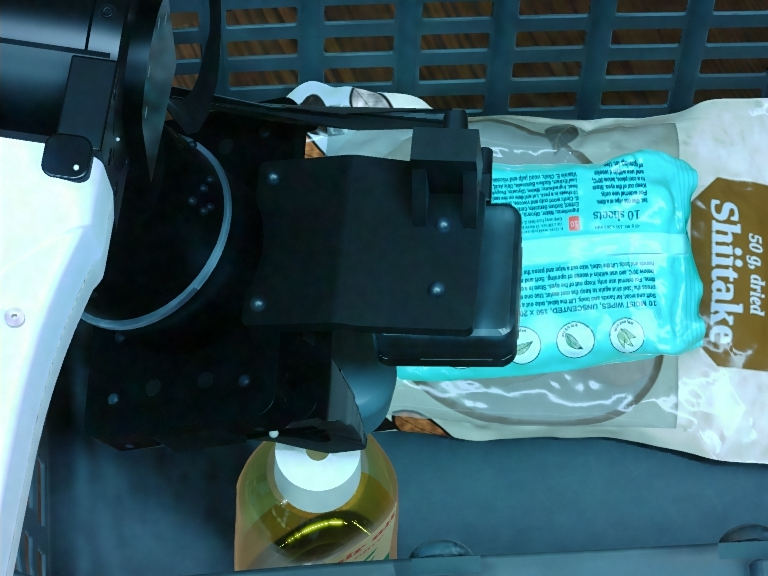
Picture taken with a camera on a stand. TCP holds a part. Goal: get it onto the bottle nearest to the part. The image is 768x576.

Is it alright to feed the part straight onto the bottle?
Not yet. Tilt the part's back end 5° to the left, pivoting on its leading end. Move the part 6.6 mm to the left and 17.1 mm nearer to the camera. Then guide it straight on.
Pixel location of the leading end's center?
(339, 392)
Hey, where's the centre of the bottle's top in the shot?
(317, 448)
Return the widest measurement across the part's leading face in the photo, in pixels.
105
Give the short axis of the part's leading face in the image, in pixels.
97
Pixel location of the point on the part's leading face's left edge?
(287, 389)
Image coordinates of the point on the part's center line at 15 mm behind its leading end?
(344, 376)
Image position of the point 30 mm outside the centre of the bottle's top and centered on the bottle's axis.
(318, 418)
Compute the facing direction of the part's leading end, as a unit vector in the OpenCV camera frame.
[-0.11, 0.37, 0.92]
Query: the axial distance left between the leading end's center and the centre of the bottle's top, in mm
7.0
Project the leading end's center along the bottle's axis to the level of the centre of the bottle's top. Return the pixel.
(339, 399)
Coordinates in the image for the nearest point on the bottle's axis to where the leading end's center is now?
(317, 441)
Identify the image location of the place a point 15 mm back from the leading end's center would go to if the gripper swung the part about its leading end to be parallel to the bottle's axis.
(340, 376)
